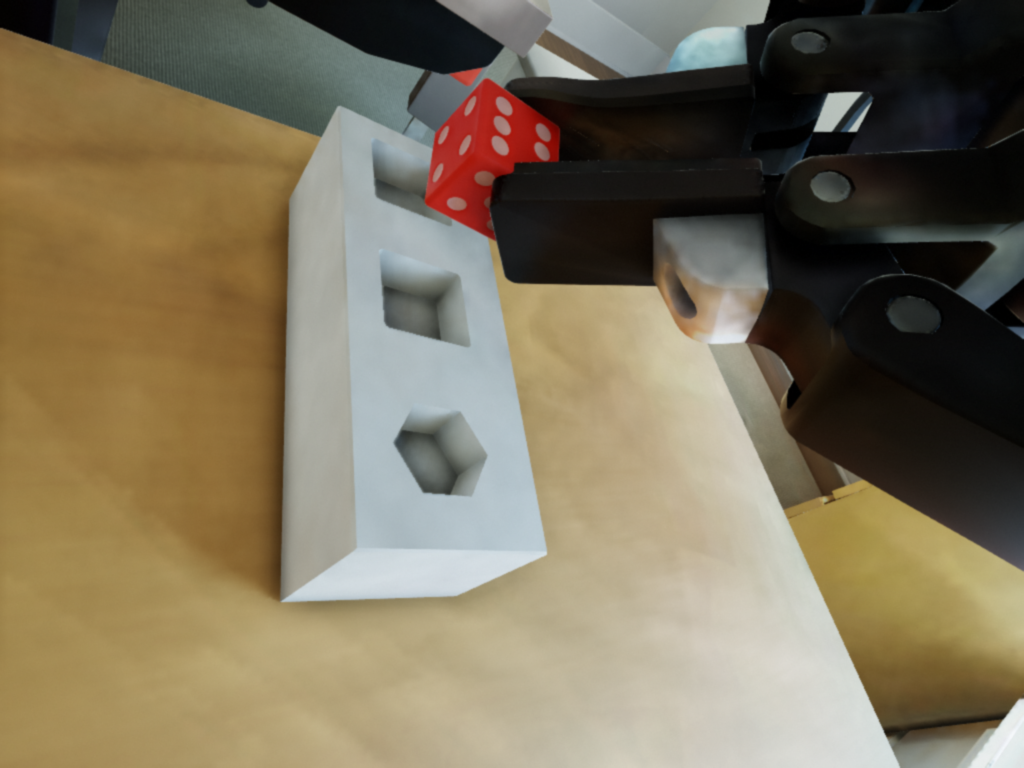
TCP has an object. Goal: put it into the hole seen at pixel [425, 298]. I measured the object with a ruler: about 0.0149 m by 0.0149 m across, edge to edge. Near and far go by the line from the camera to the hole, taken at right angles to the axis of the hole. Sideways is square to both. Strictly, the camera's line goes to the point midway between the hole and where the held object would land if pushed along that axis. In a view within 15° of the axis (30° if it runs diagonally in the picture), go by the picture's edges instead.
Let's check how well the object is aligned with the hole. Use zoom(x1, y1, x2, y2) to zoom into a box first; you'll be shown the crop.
zoom(240, 40, 630, 430)
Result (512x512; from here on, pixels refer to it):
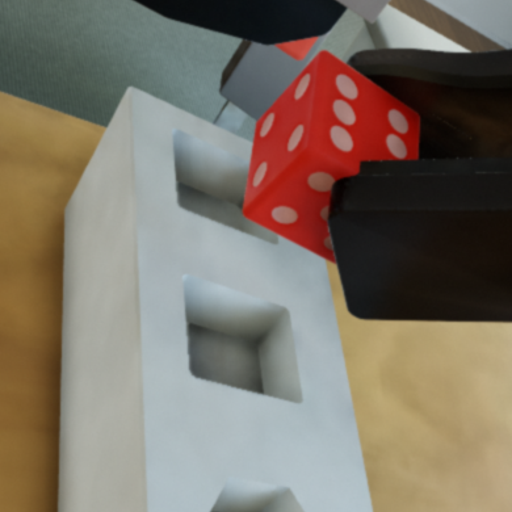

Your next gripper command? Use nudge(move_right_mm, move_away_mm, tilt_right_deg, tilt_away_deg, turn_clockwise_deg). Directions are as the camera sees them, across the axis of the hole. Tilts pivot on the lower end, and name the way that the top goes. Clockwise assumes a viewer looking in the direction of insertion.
nudge(6.3, -9.0, -7, 11, -7)

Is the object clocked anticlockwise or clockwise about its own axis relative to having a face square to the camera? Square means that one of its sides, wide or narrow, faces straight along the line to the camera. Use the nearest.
Anticlockwise
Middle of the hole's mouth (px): (243, 339)
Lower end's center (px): (297, 196)
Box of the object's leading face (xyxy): [238, 121, 349, 269]
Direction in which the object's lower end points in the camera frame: [-0.61, 0.26, 0.75]
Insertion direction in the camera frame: [-0.59, 0.47, 0.65]

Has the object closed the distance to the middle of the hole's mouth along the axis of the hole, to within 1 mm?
No
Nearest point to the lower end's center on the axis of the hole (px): (311, 262)
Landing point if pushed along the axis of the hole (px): (234, 276)
